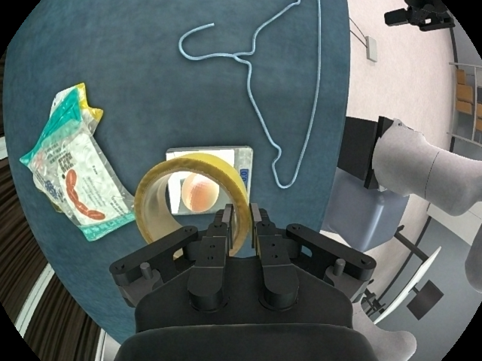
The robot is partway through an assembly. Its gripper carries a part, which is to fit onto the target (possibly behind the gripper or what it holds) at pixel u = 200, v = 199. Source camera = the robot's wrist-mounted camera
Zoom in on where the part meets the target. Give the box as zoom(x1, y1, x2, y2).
zoom(140, 130, 270, 260)
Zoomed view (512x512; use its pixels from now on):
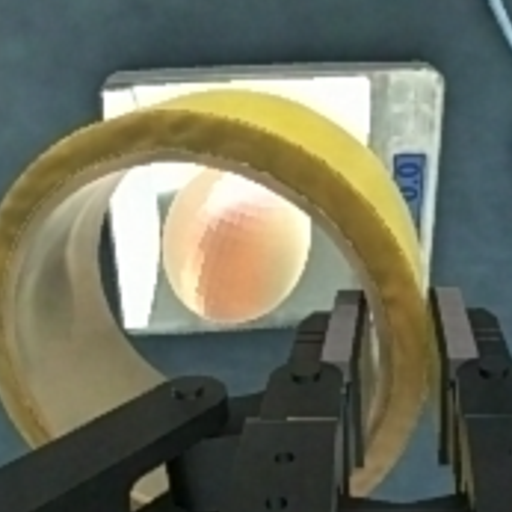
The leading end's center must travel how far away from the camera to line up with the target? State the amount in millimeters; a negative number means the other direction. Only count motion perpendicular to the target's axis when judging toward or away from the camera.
11.1
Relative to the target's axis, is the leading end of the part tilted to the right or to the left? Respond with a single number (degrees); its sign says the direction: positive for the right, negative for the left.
12.6
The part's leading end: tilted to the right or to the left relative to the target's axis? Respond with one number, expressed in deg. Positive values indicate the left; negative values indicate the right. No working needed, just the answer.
-12.6
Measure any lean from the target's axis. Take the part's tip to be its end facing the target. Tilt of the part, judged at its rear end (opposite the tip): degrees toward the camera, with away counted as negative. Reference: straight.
8.7°
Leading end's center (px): (235, 274)
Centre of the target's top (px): (238, 271)
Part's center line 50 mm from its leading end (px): (187, 351)
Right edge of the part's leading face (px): (421, 279)
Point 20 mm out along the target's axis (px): (239, 303)
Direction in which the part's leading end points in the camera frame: [0.00, -0.23, 0.97]
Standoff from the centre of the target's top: 22.8 mm
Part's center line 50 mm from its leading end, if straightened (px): (240, 381)
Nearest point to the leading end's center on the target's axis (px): (240, 308)
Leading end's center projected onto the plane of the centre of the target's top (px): (233, 238)
